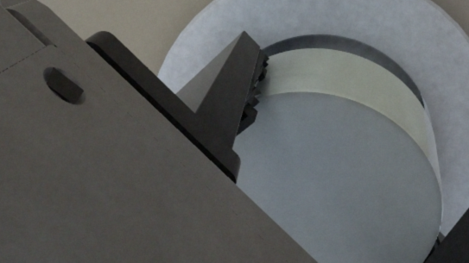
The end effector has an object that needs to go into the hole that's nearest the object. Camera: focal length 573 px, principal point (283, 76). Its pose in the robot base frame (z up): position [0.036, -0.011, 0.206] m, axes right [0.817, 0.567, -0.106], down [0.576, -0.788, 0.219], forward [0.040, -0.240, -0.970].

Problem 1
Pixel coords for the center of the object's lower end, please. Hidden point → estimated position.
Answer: (318, 154)
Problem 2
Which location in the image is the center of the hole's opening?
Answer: (319, 144)
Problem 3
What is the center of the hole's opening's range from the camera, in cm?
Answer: 18.4 cm
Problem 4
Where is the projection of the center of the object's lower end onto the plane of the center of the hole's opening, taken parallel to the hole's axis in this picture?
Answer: (319, 145)
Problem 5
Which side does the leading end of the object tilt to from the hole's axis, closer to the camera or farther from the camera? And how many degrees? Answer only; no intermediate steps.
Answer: 11° closer
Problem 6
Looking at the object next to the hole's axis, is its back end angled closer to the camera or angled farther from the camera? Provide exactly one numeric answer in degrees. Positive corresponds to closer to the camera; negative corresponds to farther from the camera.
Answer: -11
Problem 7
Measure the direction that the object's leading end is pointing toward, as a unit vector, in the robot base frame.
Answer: [-0.07, 0.18, -0.98]
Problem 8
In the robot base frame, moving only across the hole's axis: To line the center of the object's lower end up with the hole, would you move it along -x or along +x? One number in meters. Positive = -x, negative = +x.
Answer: 0.0001
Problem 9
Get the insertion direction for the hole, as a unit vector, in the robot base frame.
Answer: [0.00, 0.00, -1.00]
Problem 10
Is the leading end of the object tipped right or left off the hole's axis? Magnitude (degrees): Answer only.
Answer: 1° right
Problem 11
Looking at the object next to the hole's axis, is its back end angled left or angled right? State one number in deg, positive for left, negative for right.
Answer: 1
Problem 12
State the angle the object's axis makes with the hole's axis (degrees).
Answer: 11
